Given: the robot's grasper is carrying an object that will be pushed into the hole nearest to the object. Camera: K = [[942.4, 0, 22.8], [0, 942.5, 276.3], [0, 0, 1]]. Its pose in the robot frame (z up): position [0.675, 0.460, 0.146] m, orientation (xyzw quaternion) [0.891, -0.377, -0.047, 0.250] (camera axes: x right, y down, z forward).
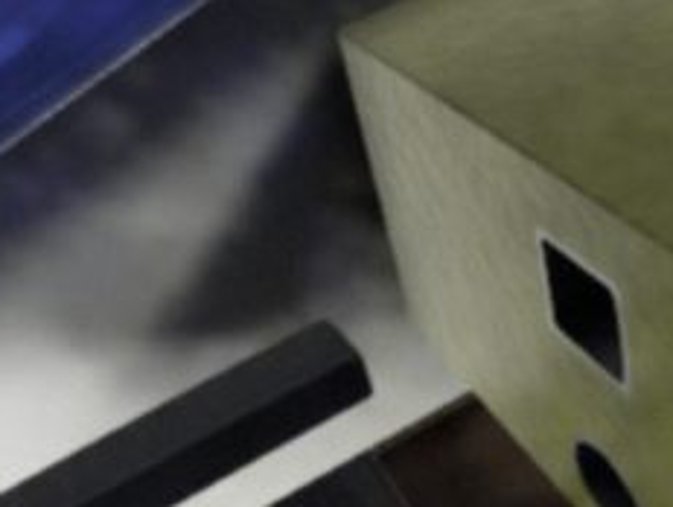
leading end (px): (351, 355)
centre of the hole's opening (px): (582, 310)
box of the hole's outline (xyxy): [540, 235, 626, 389]
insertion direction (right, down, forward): [0.91, -0.39, -0.11]
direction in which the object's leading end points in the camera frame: [0.87, -0.50, -0.04]
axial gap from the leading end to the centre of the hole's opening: 24 mm
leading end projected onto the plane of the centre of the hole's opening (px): (539, 278)
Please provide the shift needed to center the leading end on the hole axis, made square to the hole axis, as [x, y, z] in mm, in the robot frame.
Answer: [0.2, 0.5, 8.5]
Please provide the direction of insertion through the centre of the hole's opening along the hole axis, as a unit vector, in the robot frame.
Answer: [0.93, -0.36, 0.00]
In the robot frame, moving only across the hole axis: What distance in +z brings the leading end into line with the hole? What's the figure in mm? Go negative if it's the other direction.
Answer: 8
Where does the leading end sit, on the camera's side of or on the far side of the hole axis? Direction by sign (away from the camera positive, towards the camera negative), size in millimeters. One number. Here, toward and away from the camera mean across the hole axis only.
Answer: 7
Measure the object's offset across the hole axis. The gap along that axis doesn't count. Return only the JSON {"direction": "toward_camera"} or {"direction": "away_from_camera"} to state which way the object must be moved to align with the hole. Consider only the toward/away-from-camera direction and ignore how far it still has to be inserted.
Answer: {"direction": "toward_camera"}
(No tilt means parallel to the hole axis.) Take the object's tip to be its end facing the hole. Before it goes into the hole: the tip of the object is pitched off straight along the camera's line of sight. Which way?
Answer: Away from the lens
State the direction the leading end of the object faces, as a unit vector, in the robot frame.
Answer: [0.95, -0.29, -0.11]
